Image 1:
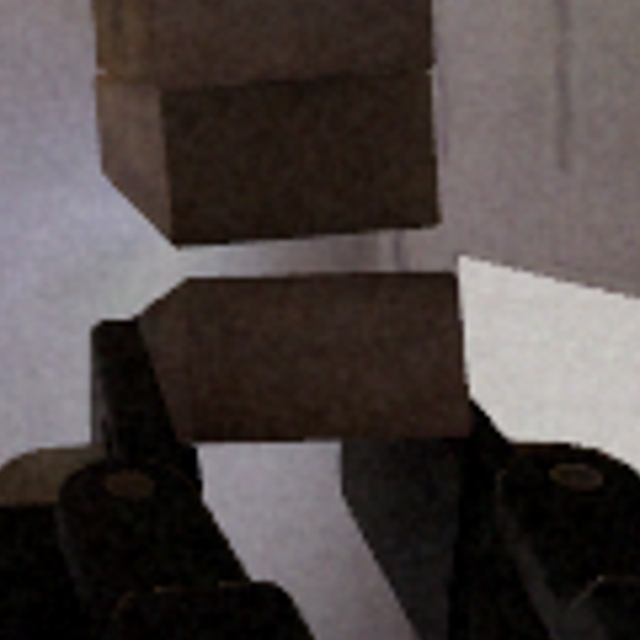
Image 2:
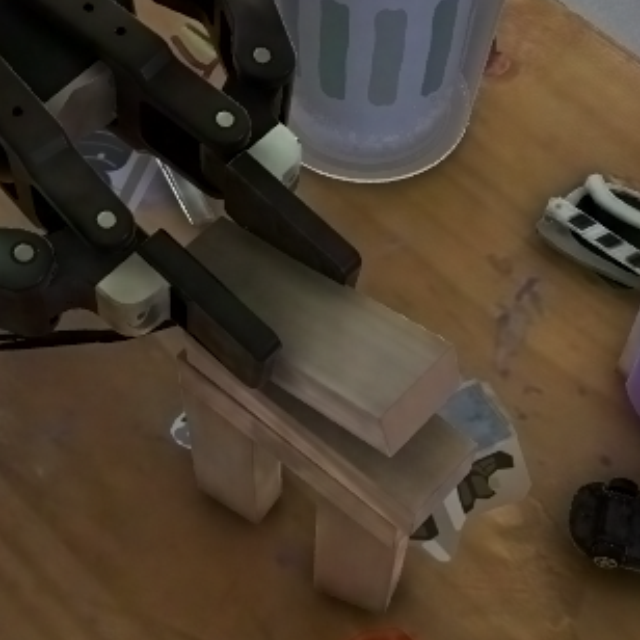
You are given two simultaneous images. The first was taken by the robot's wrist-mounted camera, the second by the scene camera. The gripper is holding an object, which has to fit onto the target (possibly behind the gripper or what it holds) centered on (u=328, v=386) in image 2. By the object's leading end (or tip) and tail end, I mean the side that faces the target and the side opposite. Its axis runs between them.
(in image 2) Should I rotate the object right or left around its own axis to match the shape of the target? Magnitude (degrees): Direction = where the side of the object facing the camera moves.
1° right

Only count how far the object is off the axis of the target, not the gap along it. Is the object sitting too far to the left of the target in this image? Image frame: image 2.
Yes

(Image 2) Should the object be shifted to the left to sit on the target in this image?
No

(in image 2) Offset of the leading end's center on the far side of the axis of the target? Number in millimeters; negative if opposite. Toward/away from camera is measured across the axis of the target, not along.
2.9

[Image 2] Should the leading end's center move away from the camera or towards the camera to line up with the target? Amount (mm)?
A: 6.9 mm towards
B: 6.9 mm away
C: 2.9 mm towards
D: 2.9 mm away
C

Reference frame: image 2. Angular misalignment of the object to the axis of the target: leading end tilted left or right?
Right

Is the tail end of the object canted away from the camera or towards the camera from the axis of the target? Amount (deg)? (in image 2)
8° away

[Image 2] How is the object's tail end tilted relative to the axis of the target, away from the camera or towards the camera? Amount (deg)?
8° away
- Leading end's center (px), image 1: (241, 309)
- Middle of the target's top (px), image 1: (234, 196)
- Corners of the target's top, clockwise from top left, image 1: (97, 175), (277, 159), (449, 229), (168, 254)
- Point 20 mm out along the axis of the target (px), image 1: (247, 365)
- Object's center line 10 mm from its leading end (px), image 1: (247, 399)
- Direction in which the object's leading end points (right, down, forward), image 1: [-0.03, -0.98, 0.20]
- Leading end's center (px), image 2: (307, 348)
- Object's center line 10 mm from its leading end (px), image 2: (298, 321)
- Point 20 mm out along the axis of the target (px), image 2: (330, 341)
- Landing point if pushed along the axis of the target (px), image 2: (307, 375)
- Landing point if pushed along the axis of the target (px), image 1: (233, 203)
